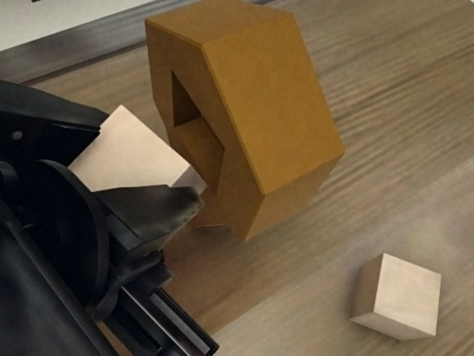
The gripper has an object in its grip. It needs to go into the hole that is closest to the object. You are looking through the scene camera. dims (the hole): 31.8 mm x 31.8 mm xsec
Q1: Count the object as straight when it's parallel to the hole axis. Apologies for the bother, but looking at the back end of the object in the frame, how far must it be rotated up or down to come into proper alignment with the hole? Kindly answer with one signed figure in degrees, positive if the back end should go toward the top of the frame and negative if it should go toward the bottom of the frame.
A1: +23°
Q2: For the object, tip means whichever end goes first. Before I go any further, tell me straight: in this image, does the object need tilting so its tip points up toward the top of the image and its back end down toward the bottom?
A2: No
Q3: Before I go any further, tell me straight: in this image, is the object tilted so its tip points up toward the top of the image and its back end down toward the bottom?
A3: Yes
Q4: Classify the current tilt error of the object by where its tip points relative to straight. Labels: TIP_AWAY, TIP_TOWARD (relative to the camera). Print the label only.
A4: TIP_TOWARD
